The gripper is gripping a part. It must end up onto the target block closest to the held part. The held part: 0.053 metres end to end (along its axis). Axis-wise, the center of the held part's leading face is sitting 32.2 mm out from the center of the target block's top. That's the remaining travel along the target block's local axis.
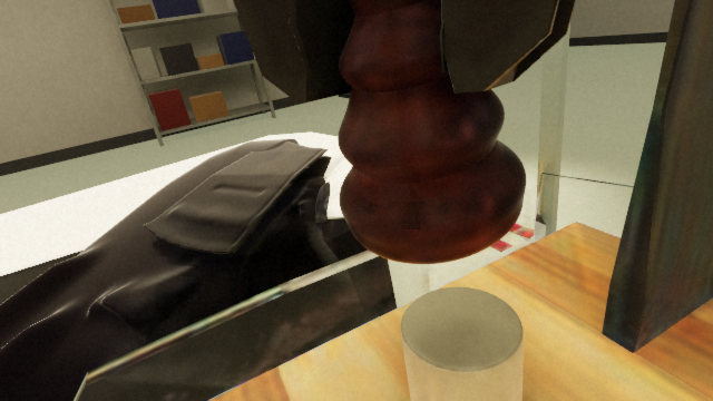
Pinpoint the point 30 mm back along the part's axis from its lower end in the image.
(406, 61)
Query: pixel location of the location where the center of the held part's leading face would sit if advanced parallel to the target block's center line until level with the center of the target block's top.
(444, 340)
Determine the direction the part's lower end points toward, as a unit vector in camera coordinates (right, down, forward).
[0.24, 0.83, 0.51]
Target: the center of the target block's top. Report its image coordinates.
(459, 322)
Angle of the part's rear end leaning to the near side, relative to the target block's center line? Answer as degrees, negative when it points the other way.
8
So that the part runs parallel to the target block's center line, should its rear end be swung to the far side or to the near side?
far side
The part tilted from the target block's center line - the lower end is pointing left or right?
right
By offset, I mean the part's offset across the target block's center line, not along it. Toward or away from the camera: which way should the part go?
Away from the camera
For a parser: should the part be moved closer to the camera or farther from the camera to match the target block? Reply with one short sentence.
It should be moved farther from the camera.
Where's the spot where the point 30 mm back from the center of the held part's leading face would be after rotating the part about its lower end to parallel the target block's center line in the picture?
(418, 55)
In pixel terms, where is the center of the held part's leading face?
(433, 216)
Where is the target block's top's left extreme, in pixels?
(399, 322)
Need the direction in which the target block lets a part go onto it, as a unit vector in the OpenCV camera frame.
[0.16, 0.90, 0.40]
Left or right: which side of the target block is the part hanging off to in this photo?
left
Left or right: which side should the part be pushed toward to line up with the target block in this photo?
right
